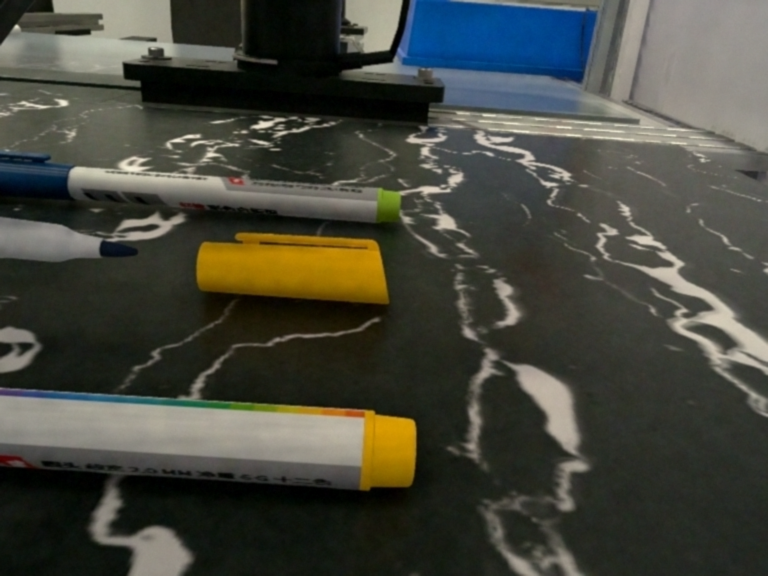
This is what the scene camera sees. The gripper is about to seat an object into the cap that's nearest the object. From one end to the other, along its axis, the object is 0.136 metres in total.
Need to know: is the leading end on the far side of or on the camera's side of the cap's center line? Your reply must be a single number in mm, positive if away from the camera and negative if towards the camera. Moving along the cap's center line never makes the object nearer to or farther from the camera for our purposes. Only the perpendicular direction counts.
-5.9

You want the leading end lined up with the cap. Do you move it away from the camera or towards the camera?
Away

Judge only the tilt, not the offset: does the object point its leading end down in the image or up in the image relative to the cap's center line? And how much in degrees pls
Down, 3°

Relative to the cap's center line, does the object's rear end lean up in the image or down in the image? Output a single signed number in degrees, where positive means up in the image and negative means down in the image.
3

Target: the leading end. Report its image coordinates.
(138, 252)

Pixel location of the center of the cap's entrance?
(203, 266)

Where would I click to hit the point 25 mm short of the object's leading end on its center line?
(18, 239)

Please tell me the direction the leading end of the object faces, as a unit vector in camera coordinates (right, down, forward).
[0.99, 0.11, 0.05]

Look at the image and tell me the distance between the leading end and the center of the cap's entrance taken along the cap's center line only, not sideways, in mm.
12.3 mm

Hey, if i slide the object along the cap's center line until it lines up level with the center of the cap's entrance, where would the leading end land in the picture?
(196, 255)

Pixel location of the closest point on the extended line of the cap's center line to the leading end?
(147, 263)
